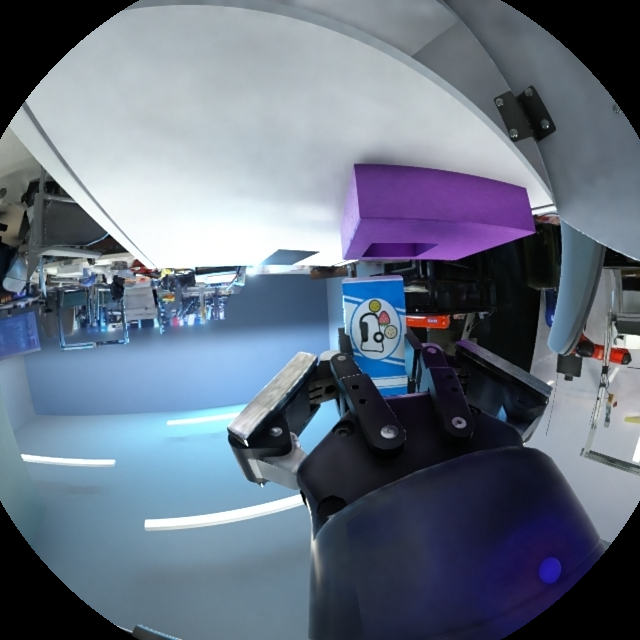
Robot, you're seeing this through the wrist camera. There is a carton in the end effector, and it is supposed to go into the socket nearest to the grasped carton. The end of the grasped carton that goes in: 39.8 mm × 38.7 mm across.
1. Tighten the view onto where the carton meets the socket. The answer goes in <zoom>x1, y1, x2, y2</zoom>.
<zoom>290, 190, 500, 400</zoom>
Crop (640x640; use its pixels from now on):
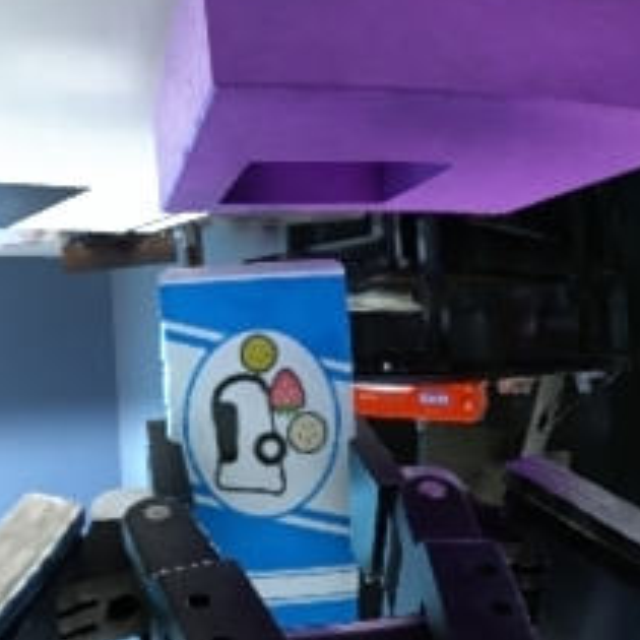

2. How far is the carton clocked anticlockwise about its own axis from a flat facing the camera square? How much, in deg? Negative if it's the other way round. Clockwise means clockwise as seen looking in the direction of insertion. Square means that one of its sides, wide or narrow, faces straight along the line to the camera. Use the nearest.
-5

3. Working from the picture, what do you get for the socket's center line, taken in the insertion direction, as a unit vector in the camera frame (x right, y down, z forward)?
[-0.05, -1.00, -0.05]

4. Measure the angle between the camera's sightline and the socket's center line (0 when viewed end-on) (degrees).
78

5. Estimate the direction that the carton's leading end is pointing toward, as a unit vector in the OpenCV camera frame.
[-0.08, -1.00, -0.06]

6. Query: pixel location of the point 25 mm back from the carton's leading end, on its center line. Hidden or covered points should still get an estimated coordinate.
(252, 383)

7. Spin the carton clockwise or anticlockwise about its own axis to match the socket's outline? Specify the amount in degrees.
6° clockwise

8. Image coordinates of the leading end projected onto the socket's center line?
(334, 262)

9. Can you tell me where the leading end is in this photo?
(244, 272)

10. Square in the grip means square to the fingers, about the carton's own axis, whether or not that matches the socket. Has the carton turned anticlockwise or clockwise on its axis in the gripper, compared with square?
anticlockwise

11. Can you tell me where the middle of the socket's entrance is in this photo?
(328, 184)

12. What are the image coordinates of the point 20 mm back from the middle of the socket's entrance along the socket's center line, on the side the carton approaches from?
(335, 278)

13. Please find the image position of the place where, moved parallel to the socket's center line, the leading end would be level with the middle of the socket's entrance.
(239, 199)

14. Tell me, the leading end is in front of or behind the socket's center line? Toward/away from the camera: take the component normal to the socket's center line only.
behind
